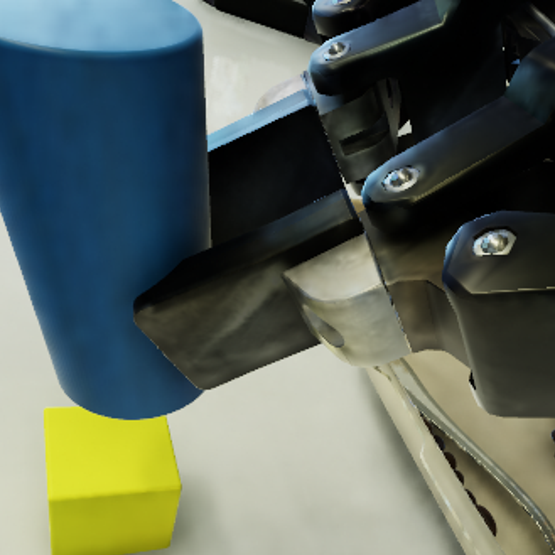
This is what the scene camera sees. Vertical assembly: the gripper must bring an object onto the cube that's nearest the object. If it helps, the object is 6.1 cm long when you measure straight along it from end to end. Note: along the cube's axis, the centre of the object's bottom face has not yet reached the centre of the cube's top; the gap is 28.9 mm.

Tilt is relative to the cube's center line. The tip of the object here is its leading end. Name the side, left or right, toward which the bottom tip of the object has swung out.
right
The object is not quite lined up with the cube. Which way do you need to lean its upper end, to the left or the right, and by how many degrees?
To the right, 10°
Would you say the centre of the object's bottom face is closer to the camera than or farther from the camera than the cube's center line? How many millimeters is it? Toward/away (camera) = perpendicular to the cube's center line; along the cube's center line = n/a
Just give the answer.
Closer, 3.0 mm
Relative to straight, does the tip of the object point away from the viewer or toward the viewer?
away
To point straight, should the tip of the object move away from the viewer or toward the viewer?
toward
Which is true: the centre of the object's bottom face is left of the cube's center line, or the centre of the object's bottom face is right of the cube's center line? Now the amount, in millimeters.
Right, 4.3 mm
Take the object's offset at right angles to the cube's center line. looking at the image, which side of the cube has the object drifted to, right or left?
right
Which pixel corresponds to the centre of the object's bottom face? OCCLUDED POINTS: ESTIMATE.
(139, 366)
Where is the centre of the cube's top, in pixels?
(112, 445)
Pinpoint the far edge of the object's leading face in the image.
(140, 318)
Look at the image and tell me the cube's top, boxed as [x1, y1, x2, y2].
[42, 402, 183, 500]
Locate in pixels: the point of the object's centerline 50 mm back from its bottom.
(93, 99)
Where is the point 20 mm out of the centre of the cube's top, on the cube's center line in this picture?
(115, 385)
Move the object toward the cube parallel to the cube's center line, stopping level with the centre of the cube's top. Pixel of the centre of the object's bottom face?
(131, 456)
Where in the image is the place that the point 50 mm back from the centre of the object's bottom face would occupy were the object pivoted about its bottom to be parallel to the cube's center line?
(161, 107)
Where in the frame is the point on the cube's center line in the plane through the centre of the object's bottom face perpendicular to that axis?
(116, 354)
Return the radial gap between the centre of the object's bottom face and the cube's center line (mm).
5.2 mm
